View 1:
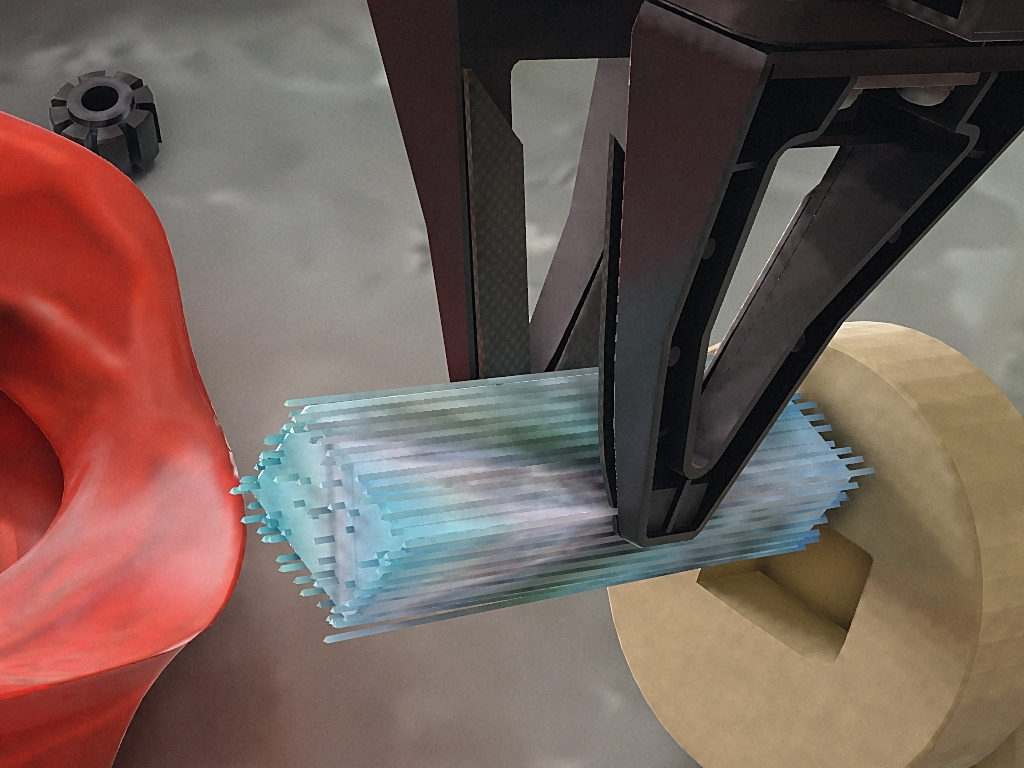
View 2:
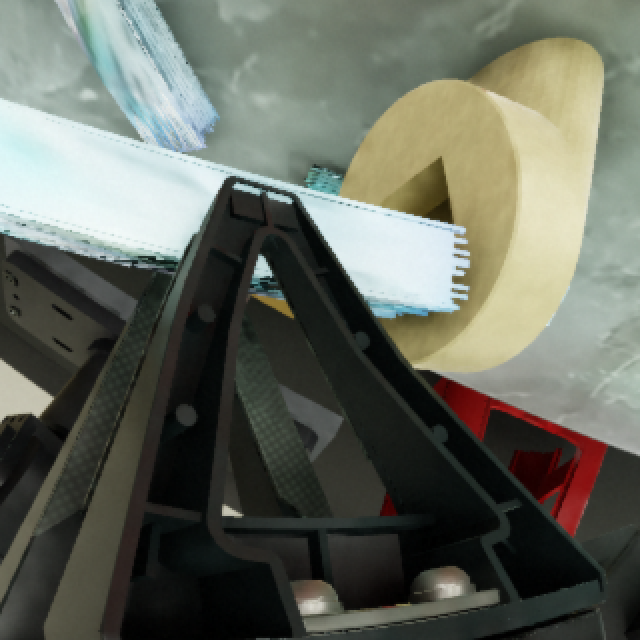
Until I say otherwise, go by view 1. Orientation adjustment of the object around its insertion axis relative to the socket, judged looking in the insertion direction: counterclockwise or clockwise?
counterclockwise

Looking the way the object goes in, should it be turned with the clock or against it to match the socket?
Against it

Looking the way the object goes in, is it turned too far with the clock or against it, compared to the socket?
With it

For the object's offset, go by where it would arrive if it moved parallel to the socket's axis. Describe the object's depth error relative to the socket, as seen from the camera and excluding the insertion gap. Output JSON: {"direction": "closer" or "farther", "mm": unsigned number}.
{"direction": "closer", "mm": 6}

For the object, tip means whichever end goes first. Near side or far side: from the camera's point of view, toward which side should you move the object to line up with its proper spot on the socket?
Far side

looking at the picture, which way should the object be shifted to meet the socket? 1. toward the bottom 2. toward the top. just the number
1

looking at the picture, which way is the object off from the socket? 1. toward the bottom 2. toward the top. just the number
2

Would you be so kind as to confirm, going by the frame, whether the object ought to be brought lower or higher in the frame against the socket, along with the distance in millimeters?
Lower, 17 mm

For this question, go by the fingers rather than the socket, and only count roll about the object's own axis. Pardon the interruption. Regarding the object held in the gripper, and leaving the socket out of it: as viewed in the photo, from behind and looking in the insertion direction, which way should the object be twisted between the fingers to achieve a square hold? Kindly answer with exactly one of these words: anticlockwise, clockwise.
anticlockwise

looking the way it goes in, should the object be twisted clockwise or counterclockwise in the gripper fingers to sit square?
counterclockwise
